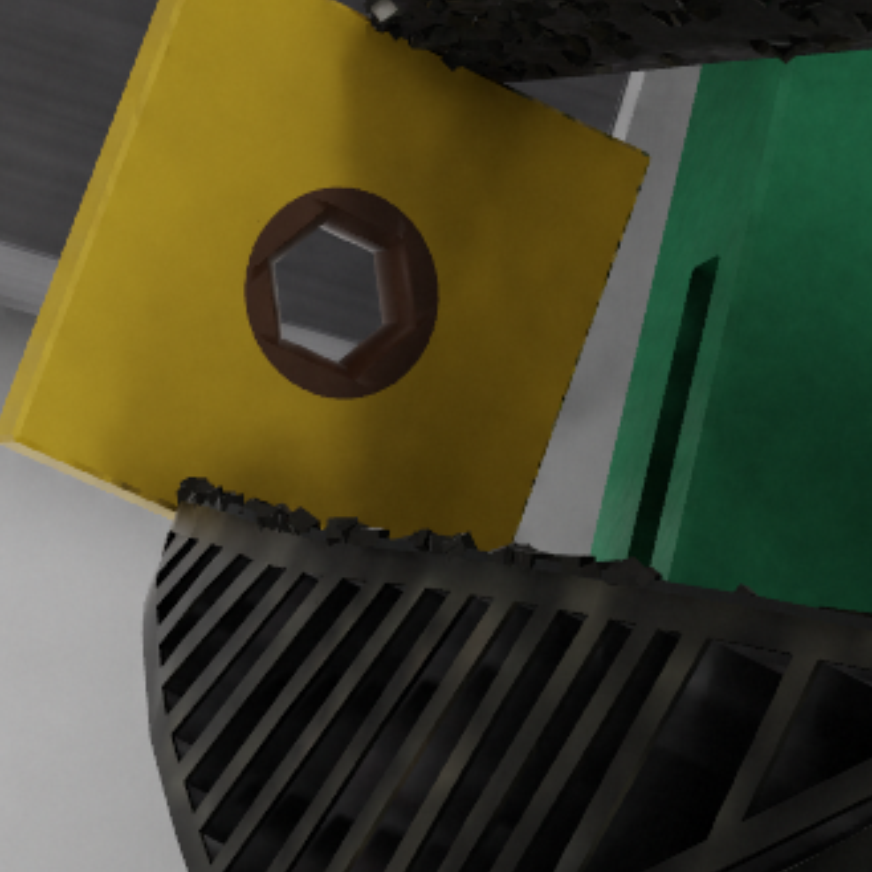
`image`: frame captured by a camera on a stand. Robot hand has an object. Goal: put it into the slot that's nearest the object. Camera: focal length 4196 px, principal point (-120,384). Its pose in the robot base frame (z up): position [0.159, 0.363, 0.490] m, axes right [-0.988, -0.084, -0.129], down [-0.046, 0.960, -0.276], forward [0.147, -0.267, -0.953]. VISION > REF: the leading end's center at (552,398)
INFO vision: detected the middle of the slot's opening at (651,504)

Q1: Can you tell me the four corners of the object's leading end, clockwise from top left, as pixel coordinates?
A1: (624,160), (655,154), (478,645), (449,643)
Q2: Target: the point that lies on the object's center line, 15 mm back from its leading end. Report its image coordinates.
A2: (312,287)
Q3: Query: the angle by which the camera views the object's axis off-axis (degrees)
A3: 65
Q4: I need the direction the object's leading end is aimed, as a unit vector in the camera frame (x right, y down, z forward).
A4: [0.88, 0.39, 0.28]
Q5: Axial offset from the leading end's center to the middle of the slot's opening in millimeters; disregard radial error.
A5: 9 mm
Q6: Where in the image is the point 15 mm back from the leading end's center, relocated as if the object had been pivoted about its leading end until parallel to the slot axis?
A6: (289,314)
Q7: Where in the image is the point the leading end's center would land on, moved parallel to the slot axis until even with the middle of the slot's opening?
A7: (705,447)
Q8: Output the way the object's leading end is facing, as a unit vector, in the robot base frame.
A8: [-0.84, 0.22, -0.49]
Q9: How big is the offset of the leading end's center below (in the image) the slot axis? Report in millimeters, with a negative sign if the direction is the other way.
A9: -4
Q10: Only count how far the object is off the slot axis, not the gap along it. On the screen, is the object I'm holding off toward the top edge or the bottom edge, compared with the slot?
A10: top
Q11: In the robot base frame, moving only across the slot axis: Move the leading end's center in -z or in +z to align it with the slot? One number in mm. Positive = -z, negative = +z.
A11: +6
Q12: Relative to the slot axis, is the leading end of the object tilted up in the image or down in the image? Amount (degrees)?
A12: 7° down
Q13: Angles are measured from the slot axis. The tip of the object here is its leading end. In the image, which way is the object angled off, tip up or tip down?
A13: Tip down
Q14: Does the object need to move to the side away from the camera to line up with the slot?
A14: Yes
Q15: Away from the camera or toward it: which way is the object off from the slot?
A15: toward
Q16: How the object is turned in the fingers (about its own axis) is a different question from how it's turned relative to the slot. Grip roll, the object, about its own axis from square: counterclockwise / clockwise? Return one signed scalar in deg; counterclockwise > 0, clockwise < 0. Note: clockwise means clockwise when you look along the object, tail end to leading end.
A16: -1
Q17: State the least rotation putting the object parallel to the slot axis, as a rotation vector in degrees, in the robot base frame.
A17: [0, 10, 4]
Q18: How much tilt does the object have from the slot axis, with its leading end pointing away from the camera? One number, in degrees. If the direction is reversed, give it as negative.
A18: +8
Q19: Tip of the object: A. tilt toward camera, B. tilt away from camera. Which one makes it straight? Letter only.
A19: A
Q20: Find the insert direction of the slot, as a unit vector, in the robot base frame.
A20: [-0.93, 0.17, -0.33]
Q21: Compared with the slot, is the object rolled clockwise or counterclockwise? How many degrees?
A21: 6° clockwise
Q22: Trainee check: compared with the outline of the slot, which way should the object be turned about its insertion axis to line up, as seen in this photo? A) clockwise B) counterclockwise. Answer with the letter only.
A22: B
